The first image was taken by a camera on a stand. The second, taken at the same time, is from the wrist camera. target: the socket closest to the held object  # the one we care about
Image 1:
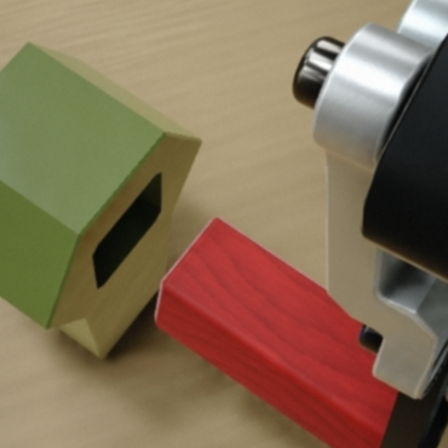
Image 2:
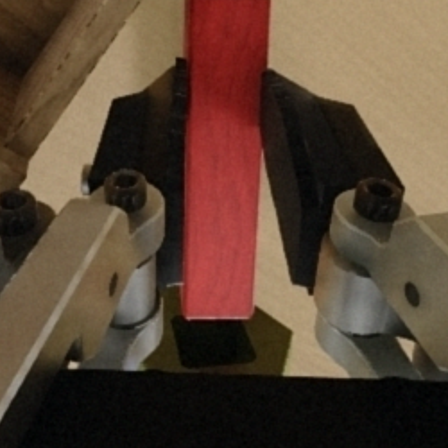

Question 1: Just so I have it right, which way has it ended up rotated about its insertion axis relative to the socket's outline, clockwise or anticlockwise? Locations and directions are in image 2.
Clockwise

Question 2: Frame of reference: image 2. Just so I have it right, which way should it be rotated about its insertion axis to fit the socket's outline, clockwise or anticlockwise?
Anticlockwise

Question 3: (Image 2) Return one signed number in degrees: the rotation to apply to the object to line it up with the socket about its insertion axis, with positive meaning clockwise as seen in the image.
-6.4

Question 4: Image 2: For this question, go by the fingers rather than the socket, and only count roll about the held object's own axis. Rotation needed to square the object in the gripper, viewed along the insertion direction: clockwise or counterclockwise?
Clockwise

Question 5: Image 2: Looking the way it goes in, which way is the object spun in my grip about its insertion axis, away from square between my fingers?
Counterclockwise
